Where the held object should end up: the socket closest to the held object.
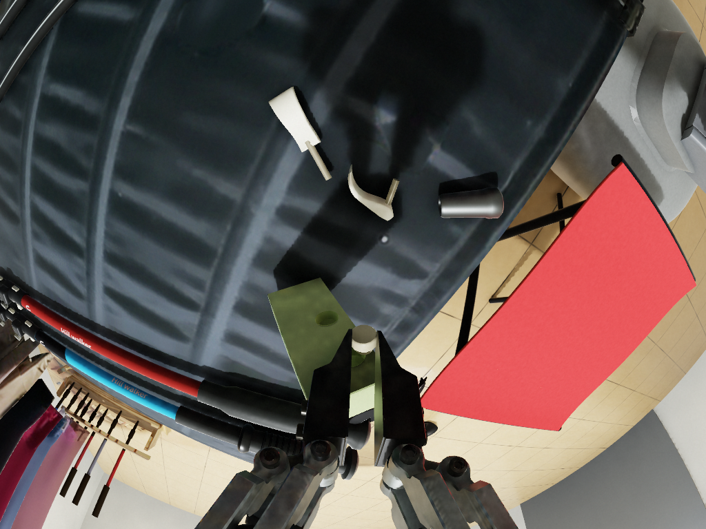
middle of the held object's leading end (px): (364, 347)
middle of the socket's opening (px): (351, 356)
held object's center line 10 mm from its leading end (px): (363, 333)
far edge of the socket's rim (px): (349, 346)
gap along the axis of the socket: 6 mm
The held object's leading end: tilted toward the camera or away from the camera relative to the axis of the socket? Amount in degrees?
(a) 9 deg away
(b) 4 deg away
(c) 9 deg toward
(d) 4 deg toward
a
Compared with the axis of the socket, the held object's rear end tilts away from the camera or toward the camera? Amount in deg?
toward, 9 deg
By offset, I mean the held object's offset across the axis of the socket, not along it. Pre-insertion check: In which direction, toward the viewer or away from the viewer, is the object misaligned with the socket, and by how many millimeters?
Toward the viewer, 1 mm
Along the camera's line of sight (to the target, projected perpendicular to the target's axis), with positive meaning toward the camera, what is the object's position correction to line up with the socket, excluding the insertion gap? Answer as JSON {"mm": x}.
{"mm": -1}
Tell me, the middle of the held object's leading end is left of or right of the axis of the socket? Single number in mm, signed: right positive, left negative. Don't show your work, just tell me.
+7
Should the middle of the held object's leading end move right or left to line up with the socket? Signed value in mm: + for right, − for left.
-7
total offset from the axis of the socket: 7 mm
